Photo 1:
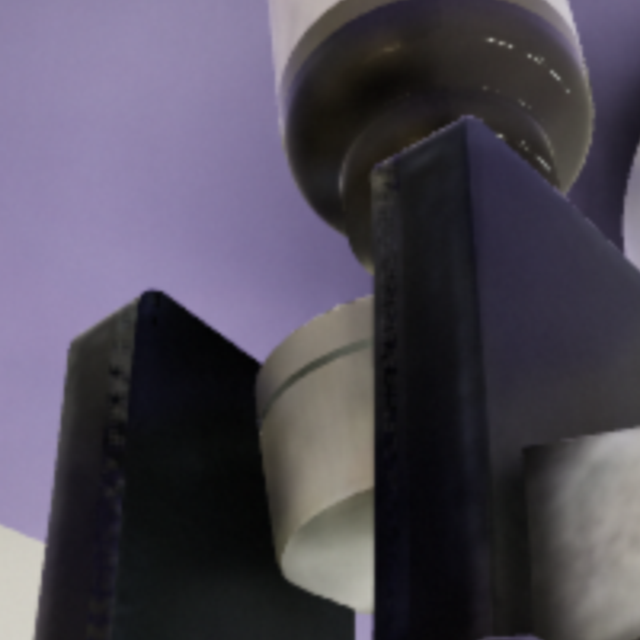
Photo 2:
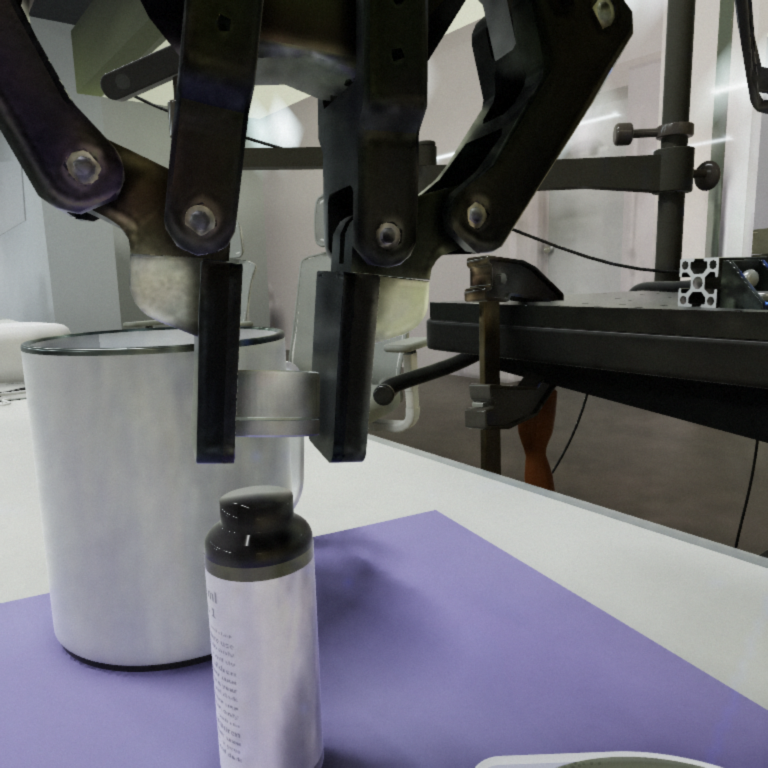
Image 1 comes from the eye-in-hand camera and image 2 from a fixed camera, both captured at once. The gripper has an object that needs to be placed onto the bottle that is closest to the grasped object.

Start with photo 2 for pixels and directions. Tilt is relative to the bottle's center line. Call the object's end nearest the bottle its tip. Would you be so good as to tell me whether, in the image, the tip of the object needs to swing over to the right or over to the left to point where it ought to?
It needs to swing 4° over to the right.
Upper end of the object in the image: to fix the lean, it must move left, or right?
left
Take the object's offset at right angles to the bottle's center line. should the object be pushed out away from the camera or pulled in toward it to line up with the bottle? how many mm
pushed out away from the camera, 2.2 mm
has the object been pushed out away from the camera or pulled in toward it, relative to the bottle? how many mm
pulled in toward the camera, 2.2 mm
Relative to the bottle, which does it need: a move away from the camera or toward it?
away
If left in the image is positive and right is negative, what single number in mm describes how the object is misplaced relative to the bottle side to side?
-4.1 mm
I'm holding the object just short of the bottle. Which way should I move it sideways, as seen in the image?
Left.
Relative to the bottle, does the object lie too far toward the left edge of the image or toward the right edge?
It lies too far toward the right edge.
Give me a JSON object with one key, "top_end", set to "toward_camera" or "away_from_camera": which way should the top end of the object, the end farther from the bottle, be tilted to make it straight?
{"top_end": "toward_camera"}
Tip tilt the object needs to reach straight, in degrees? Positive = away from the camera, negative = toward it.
+10°
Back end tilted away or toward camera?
away
